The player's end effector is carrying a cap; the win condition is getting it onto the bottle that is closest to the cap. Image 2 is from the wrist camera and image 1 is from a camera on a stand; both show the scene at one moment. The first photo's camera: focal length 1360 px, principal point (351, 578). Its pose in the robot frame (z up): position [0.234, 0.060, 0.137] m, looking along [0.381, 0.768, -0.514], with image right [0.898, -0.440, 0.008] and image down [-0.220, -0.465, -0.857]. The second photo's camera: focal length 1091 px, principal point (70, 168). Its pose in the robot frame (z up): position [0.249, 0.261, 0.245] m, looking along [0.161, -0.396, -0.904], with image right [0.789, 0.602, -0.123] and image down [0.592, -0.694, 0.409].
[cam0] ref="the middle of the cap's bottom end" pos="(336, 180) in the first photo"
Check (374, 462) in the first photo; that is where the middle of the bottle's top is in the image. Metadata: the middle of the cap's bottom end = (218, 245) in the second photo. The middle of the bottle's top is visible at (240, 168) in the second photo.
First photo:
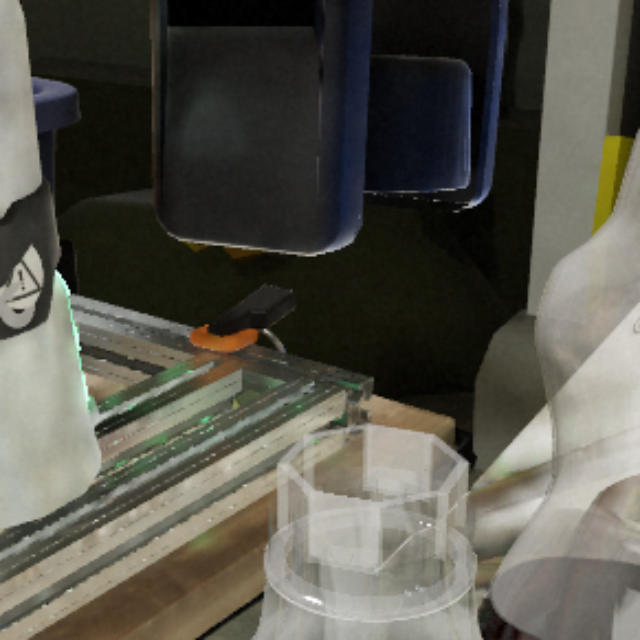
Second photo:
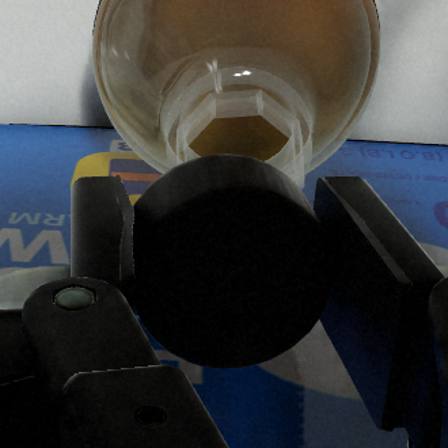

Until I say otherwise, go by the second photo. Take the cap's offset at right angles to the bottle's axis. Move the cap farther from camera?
Yes
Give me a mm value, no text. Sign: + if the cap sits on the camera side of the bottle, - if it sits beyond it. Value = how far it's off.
3.7
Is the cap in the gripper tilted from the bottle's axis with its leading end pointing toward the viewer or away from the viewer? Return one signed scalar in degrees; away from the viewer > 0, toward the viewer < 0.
3
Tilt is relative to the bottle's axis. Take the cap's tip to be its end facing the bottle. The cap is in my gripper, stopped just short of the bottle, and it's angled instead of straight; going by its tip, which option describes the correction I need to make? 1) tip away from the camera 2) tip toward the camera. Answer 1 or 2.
2
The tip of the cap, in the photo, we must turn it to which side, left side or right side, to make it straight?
right
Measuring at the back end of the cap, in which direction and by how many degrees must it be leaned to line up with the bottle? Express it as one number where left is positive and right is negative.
+10°
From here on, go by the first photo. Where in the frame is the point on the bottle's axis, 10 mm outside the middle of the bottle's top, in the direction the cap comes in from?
(375, 390)
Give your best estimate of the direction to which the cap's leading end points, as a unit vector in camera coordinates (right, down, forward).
[-0.03, 0.94, 0.35]
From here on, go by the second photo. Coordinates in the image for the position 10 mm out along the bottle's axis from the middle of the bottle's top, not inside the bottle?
(241, 191)
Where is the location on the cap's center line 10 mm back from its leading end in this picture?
(230, 274)
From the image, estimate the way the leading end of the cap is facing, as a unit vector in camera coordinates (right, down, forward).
[-0.05, -0.36, 0.93]
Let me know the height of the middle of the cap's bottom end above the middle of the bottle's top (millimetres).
36.7 mm
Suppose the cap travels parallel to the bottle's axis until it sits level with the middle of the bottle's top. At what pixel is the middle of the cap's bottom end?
(218, 150)
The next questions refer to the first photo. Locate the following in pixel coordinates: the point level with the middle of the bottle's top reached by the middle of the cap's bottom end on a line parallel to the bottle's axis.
(336, 469)
